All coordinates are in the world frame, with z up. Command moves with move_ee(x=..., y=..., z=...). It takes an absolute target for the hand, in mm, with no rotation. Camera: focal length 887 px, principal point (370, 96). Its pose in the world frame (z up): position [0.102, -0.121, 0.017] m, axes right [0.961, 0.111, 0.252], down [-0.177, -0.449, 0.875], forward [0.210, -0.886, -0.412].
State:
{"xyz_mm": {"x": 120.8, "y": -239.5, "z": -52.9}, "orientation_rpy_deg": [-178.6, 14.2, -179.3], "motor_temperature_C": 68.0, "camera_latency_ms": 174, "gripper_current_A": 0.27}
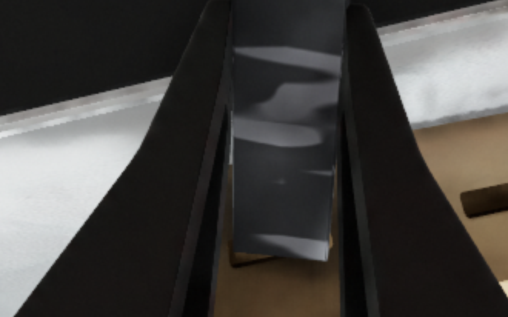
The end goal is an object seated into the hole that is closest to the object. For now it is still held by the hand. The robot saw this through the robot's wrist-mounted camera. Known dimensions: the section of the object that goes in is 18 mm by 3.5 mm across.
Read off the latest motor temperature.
68.0 C
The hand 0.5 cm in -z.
move_ee(x=120.8, y=-239.5, z=-57.9)
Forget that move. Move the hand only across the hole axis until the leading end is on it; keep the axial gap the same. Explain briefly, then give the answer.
Now at {"x": 120.8, "y": -239.5, "z": -52.9}
Move by {"x": 0.4, "y": 0.0, "z": -2.5}
x: 120.8 + 0.4 = 121.2
y: -239.5 + 0.0 = -239.5
z: -52.9 - 2.5 = -55.4
Answer: move_ee(x=121.2, y=-239.5, z=-55.4)
